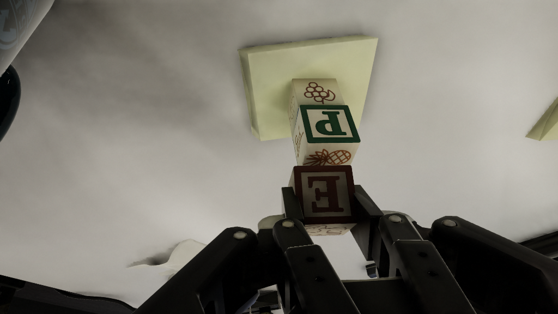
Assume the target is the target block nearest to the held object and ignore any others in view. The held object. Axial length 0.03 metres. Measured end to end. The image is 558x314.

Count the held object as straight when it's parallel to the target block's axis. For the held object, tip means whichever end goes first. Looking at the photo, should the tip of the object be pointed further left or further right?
It should be pointed further left.
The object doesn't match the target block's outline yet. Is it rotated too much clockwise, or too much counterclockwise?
It's rotated too much counterclockwise.
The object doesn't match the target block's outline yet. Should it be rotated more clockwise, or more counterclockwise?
It should be rotated more clockwise.
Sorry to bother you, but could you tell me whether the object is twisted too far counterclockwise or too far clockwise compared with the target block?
Counterclockwise
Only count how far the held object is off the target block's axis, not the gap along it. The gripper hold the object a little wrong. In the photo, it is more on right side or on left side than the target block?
Left side
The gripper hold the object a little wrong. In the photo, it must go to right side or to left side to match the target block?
Right side
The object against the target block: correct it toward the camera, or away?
away
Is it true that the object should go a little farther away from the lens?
Yes
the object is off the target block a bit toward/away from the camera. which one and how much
toward, 2.8 mm
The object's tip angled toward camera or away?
toward
